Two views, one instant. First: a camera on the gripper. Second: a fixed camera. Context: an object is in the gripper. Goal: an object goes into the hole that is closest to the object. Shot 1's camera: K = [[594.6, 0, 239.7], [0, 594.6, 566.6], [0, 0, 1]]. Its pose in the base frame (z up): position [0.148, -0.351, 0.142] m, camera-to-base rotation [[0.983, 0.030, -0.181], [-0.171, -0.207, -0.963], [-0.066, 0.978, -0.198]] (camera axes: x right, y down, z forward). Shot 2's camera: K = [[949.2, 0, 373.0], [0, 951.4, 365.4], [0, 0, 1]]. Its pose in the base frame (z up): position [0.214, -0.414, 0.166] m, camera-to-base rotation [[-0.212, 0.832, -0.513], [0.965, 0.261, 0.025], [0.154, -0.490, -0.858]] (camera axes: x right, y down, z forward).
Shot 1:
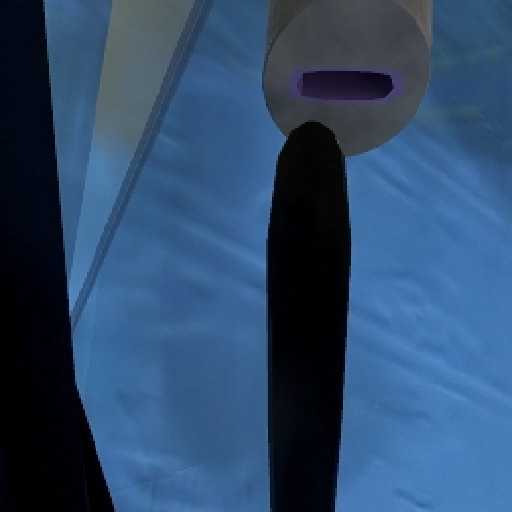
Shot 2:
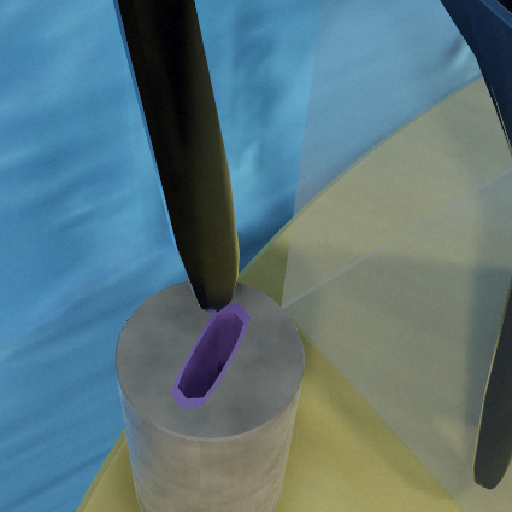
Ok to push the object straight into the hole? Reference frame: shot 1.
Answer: No. Swing the object's back end 8° toward the viewer, pivoting on its leading end. Shift the object 5 mm to the right. Then guide it straight in.
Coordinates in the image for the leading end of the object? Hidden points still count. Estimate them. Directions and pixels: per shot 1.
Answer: (312,127)
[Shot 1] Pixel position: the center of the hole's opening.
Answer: (344,85)
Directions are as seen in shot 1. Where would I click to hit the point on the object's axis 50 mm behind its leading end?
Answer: (297,422)
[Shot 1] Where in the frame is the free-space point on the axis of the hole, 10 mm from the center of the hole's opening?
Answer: (342,135)
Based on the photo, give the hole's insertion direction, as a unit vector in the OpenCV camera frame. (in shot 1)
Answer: [0.07, -0.98, 0.20]
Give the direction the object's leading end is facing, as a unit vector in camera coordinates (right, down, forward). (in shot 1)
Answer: [0.06, -1.00, 0.05]
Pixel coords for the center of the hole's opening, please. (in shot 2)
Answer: (211,354)
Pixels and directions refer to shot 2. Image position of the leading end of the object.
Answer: (222,298)
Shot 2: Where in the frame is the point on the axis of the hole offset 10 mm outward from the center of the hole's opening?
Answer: (212,318)
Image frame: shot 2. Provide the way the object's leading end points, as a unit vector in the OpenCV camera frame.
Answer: [-0.01, 0.54, 0.84]
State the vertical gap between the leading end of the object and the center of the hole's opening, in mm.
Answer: 8 mm
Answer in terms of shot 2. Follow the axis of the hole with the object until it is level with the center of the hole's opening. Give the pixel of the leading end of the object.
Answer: (221,326)
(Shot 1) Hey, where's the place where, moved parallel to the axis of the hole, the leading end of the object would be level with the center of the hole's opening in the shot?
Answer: (314,89)
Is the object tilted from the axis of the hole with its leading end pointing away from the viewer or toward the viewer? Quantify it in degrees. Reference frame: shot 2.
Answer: toward, 3°
